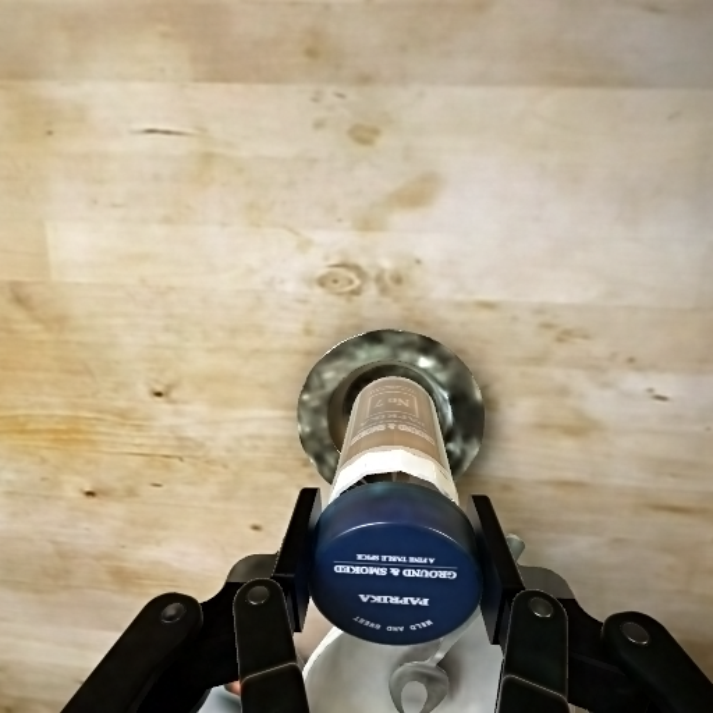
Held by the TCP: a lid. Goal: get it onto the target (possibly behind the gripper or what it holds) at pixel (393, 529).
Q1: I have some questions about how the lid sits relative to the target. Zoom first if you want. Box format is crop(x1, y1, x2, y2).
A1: crop(290, 440, 520, 670)
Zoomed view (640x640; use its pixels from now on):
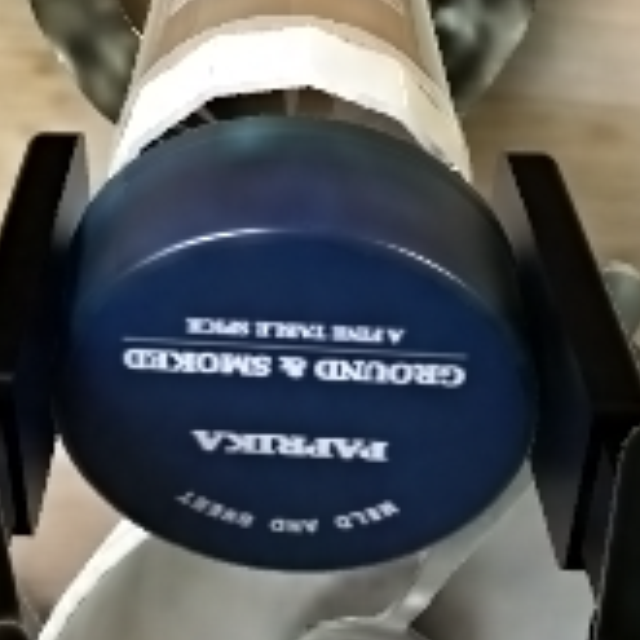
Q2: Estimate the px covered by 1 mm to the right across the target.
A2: 8.4
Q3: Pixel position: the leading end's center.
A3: (289, 294)
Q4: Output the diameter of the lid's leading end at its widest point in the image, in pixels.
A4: 453 px
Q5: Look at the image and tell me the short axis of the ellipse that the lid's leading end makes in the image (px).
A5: 335 px
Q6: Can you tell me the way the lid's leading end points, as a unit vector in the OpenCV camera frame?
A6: [0.07, -0.40, 0.91]
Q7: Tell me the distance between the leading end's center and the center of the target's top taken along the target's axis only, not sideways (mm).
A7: 6.2 mm
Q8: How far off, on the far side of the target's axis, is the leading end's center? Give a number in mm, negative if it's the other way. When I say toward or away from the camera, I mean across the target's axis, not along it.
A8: 1.8
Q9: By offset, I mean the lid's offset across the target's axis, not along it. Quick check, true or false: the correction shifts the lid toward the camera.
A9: True
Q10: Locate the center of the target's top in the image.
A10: (288, 248)
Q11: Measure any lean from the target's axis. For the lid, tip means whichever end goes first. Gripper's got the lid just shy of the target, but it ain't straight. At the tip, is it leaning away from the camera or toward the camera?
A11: Toward
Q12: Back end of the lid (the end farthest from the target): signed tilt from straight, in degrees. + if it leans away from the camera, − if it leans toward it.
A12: 10°
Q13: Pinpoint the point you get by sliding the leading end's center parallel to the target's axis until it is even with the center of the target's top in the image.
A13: (288, 261)
